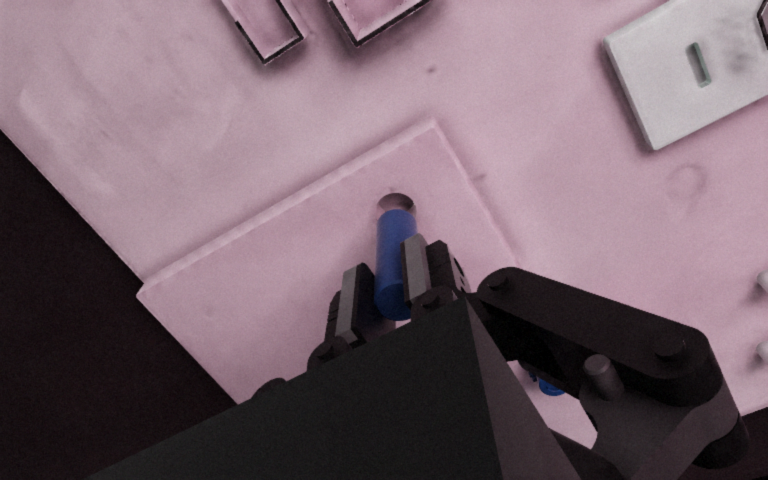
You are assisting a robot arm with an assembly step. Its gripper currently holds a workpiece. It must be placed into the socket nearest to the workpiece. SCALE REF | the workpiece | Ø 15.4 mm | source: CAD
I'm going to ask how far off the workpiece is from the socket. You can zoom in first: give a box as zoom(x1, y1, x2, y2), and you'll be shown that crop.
zoom(290, 110, 470, 290)
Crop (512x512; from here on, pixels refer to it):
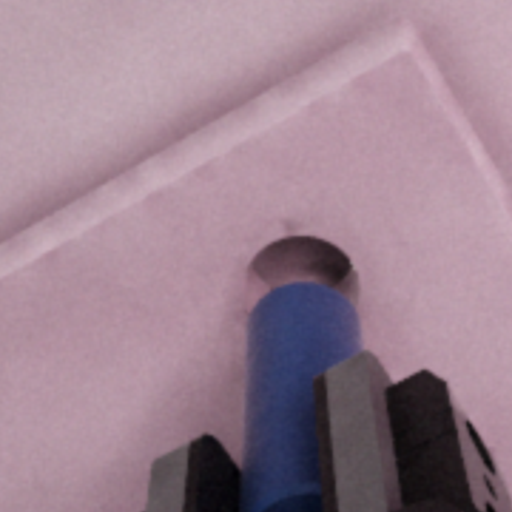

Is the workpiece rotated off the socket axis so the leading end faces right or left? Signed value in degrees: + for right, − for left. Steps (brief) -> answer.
Leading end at (303, 331)
30 mm back along its center line: (307, 453)
If it were straight, that would be at (301, 450)
The difference has a component of 5.8 px right
At about 8.58 px/mm, that's 5.8 / 8.58 = 0.7 mm
Its rear end leans asin(0.7 / 30) = 1° that way, so its leading end points left
=> -1

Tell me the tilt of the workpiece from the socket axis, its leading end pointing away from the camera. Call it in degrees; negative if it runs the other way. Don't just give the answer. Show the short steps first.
If it were straight, the workpiece would be seen about 27° from end-on
It's seen about 28° from end-on
Its rear end leans 28 - 27 = 1° away from the camera, so its leading end points towards the camera
=> -1

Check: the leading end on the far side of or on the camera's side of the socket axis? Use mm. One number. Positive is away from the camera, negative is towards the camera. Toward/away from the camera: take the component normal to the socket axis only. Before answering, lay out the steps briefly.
Leading end at (303, 331), socket at (301, 289)
Gap along the axis ≈ 16.2 mm
Pushed straight in, it lands at (304, 278)
Its miss has a component of 11.8 px towards the camera
Scale that way ≈ 6.45 px/mm
Offset = 11.8 / 6.45 = 1.8 mm
=> -1.8
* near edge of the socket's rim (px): (302, 236)
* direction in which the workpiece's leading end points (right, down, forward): [0.00, -0.49, 0.87]
